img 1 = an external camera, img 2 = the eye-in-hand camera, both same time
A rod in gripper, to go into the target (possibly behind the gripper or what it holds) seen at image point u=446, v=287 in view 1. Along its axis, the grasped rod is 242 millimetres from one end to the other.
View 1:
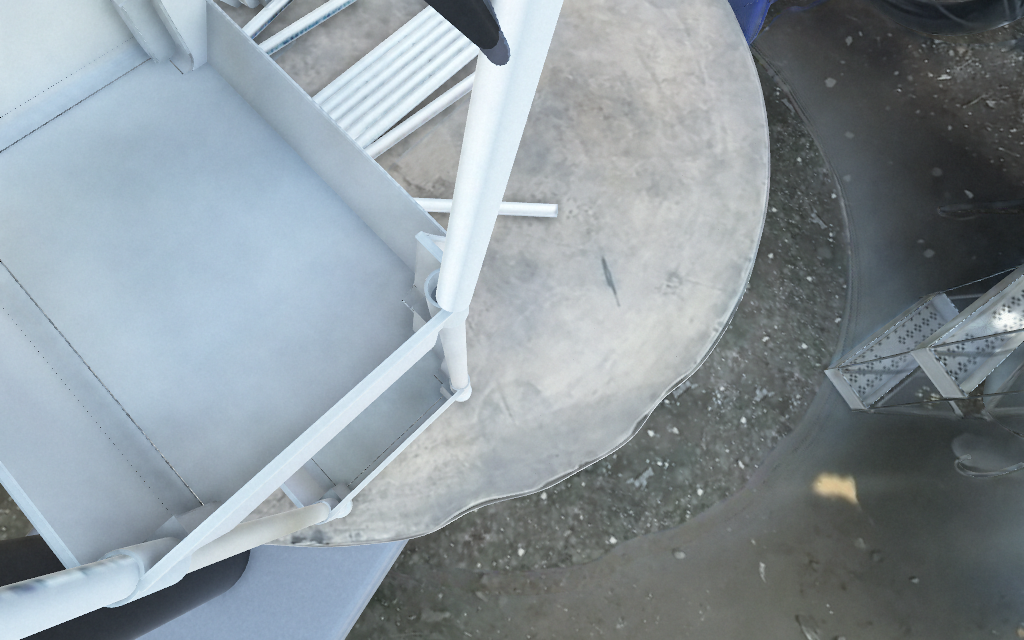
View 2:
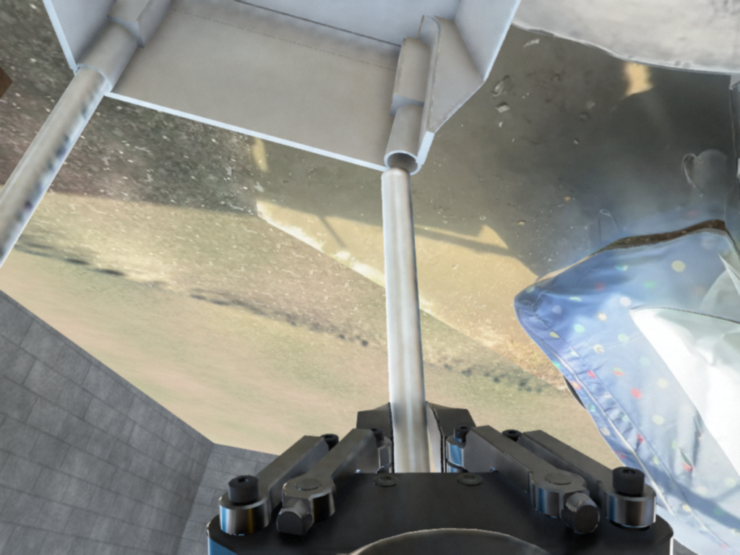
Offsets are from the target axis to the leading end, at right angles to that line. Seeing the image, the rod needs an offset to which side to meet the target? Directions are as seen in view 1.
The left

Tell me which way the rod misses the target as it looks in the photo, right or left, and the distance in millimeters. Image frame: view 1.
Right, 2.4 millimeters

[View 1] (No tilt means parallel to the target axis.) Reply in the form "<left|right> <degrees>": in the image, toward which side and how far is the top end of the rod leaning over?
right 10

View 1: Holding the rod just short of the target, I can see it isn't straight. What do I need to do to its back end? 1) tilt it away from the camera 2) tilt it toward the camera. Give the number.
2

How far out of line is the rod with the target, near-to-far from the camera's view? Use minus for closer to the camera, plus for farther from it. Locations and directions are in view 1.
-5.6 mm
